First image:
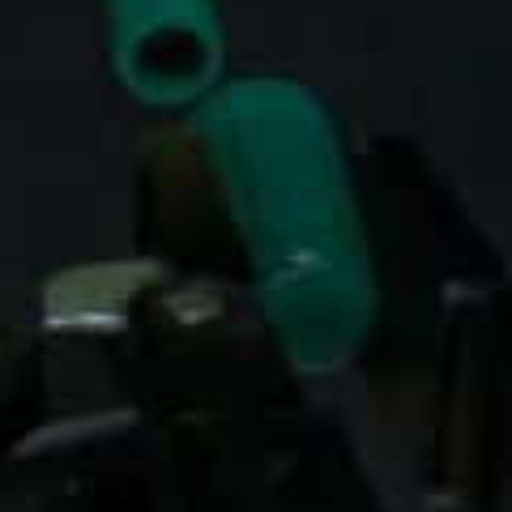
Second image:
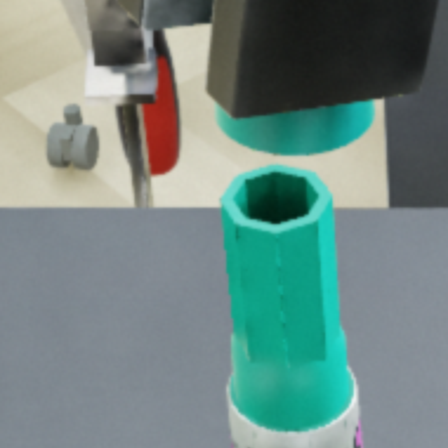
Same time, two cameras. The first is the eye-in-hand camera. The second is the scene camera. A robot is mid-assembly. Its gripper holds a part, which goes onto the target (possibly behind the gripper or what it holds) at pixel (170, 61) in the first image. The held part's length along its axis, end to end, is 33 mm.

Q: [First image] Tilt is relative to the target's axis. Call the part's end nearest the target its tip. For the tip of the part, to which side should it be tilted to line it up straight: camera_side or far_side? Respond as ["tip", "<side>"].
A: ["tip", "camera_side"]
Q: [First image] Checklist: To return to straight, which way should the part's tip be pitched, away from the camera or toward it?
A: The tip should be pitched 4° toward the camera.
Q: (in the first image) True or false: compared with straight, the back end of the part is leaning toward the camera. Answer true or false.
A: true
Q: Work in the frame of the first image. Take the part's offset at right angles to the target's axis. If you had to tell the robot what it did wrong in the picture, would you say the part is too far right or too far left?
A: I'd say it's too far right.
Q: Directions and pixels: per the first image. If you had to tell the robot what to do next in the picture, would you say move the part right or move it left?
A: I'd say move it left.
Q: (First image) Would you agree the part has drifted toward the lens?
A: No
